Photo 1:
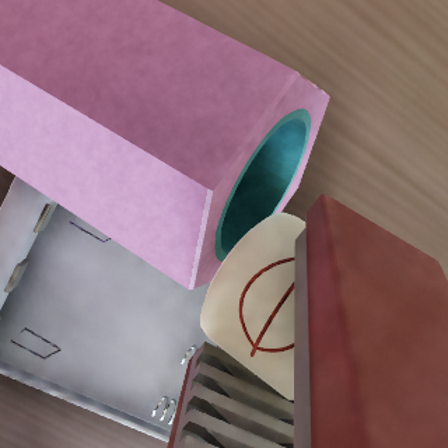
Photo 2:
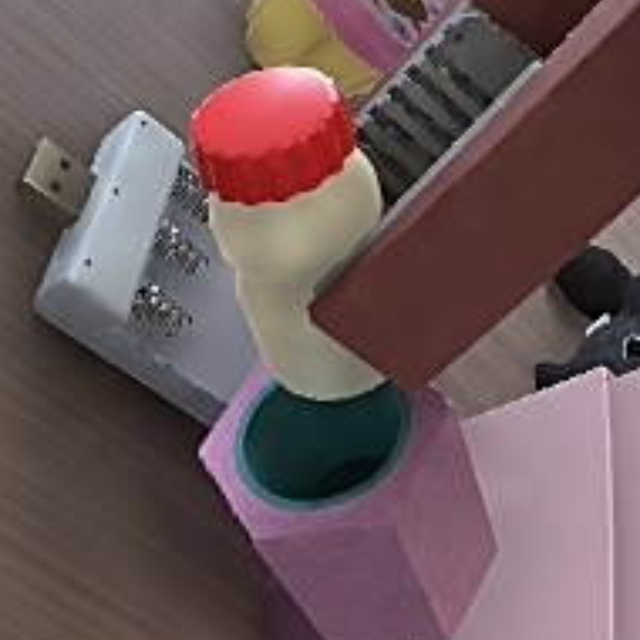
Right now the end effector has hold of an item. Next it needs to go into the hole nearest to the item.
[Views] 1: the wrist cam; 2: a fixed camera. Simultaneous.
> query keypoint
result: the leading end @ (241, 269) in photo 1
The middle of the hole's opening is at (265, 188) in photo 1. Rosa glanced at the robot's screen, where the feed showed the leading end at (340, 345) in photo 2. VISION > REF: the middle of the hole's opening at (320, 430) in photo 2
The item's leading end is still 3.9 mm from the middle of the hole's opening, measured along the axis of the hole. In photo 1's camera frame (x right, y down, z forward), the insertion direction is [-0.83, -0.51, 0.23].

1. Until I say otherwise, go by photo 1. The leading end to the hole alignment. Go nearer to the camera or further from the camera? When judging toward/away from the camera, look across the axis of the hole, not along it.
Further
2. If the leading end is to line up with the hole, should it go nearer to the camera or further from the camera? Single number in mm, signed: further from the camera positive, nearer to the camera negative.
1.1
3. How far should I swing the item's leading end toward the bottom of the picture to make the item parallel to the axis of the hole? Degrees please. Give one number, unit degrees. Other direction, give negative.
2
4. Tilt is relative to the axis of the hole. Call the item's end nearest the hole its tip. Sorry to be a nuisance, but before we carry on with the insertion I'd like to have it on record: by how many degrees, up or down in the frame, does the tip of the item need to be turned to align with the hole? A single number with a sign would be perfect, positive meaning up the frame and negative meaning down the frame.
-2°
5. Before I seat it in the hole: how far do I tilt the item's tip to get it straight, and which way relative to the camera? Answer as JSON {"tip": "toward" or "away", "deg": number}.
{"tip": "toward", "deg": 4}
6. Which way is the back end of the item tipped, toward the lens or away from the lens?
Toward the lens
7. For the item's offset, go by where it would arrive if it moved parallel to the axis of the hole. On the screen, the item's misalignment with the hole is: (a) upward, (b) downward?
(b) downward
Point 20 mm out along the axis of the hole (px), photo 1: (375, 252)
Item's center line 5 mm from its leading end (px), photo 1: (267, 287)
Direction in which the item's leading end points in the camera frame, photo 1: [-0.79, -0.54, 0.29]
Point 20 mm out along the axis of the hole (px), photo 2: (276, 347)
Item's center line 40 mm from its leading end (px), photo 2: (271, 137)
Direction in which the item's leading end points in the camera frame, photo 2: [0.32, 0.69, 0.65]
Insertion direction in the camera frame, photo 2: [0.40, 0.66, 0.64]
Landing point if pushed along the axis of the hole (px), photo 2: (346, 361)
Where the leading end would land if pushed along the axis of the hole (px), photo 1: (221, 257)
